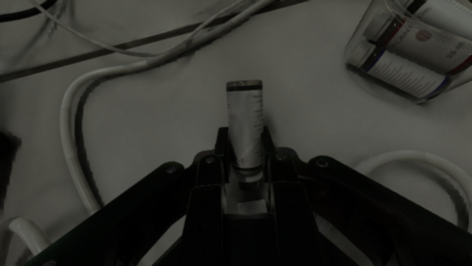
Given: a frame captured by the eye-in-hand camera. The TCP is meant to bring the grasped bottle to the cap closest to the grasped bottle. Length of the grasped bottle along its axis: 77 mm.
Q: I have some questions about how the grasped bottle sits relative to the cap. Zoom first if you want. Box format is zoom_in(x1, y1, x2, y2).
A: zoom_in(180, 100, 300, 220)
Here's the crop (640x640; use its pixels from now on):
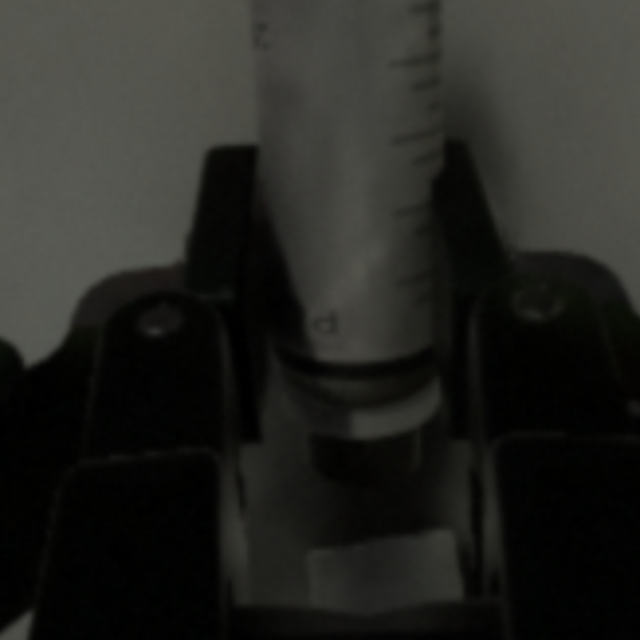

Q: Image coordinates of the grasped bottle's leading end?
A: (362,455)

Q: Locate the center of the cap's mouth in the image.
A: (378,542)

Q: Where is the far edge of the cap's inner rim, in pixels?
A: (378,539)

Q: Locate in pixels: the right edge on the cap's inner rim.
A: (438,532)

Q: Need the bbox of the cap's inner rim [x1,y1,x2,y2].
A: [319, 532, 438, 552]

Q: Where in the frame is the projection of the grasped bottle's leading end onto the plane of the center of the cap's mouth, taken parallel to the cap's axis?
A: (377,545)

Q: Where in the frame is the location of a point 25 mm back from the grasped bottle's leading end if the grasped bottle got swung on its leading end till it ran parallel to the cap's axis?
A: (334,287)

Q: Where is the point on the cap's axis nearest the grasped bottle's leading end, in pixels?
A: (364,458)

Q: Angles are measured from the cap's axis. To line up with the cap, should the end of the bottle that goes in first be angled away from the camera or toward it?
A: toward

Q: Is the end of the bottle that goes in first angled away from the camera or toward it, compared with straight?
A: away

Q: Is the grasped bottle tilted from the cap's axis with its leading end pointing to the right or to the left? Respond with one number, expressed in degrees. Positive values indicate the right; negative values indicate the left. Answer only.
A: -7

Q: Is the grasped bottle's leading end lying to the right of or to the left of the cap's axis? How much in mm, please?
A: 0.2 mm left

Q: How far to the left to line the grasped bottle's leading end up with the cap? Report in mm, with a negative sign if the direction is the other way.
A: -0.2

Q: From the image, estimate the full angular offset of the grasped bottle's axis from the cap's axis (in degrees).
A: 35
